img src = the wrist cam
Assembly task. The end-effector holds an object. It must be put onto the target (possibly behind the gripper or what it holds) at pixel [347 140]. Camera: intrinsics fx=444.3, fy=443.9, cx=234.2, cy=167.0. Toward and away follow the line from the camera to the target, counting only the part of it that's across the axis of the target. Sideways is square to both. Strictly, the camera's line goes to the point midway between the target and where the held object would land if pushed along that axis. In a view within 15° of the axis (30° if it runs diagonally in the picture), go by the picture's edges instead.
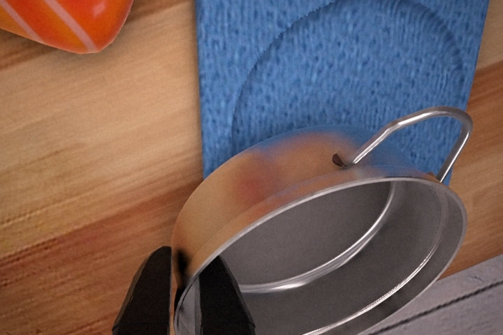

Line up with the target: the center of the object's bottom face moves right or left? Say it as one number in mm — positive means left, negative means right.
-34.4
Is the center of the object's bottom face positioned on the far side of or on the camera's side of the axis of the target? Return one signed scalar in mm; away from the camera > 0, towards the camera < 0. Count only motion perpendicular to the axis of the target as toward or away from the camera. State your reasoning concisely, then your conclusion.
Leading end at [290, 218], target at [347, 140]
Gap along the axis ≈ 10.9 mm
Pushed straight on, it lands at [280, 201]
Its miss has a component of 10.7 px away from the camera
Scale that way ≈ 2.0 px/mm
Offset = 10.7 / 2.0 = 5.4 mm
Answer: 5.4
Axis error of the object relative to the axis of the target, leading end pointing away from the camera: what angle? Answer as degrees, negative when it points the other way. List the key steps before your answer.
Leading end at [290, 218]
30 mm back along its center line: [323, 286]
If it were straight, that would be at [322, 274]
The difference has a component of 12.2 px away from the camera
At about 2.05 px/mm, that's 12.2 / 2.05 = 6.0 mm
Its rear end leans asin(6.0 / 30) = 12° that way, so its leading end points towards the camera
Answer: -12
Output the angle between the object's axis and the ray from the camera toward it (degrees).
55°
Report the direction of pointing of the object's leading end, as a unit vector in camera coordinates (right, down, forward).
[-0.28, -0.66, 0.69]
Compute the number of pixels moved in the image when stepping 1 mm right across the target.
2.7
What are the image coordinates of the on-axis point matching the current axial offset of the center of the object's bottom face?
[360, 154]
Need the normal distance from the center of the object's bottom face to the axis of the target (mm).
34.8 mm
